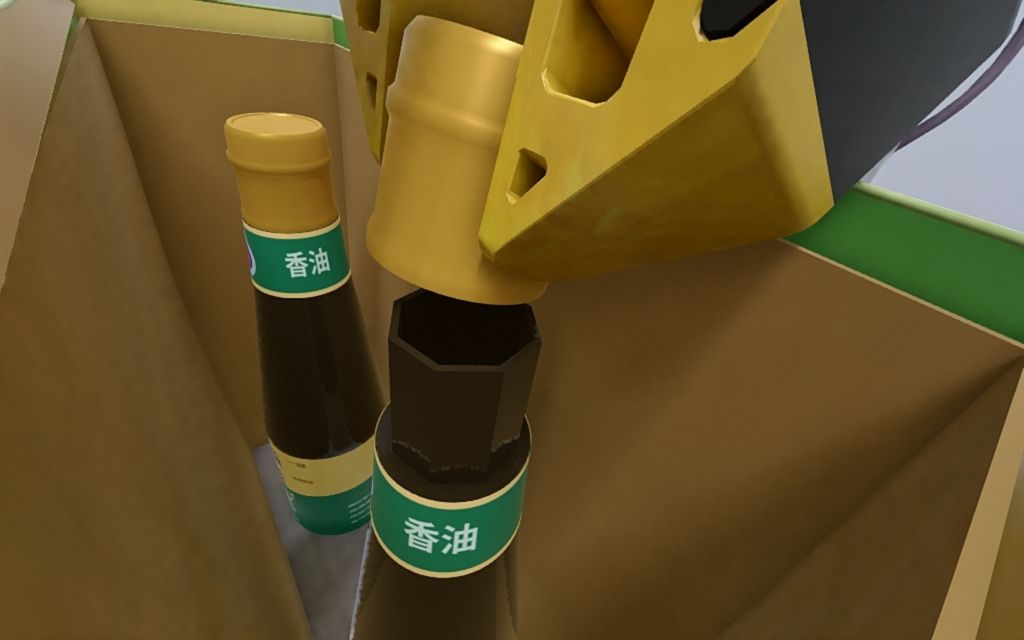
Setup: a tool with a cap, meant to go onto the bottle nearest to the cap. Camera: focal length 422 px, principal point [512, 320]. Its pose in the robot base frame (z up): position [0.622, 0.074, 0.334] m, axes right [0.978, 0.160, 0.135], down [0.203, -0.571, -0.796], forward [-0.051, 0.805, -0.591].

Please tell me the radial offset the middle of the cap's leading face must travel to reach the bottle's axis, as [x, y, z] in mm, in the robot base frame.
[3.9, -7.8, 0.0]
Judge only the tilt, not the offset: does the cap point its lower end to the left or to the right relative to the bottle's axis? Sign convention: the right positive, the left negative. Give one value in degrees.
-10
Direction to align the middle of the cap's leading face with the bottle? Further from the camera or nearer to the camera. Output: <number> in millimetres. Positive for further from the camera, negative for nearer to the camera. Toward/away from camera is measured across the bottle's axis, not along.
-8.4
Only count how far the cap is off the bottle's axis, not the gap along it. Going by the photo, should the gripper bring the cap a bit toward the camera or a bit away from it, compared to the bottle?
A bit toward the camera, 8.4 mm.
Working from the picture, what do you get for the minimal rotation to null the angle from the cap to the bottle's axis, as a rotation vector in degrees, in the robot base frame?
[10, -8, 0]
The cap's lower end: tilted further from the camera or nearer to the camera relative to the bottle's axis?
Nearer
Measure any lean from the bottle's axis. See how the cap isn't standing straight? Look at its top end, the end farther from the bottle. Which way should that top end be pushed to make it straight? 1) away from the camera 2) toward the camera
2
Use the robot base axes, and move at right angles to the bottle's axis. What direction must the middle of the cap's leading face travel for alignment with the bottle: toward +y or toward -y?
-y
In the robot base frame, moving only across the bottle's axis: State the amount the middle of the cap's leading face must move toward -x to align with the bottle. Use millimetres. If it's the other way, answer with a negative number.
-3.9
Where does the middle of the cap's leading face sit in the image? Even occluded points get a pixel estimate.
[460, 259]
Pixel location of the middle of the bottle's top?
[466, 320]
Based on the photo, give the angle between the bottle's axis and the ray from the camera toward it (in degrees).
53 deg
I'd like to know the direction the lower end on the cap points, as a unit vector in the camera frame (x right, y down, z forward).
[-0.30, 0.85, 0.44]
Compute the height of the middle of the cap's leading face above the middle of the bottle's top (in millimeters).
7.7 mm
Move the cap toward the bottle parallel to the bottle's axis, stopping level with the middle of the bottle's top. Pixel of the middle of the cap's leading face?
[457, 293]
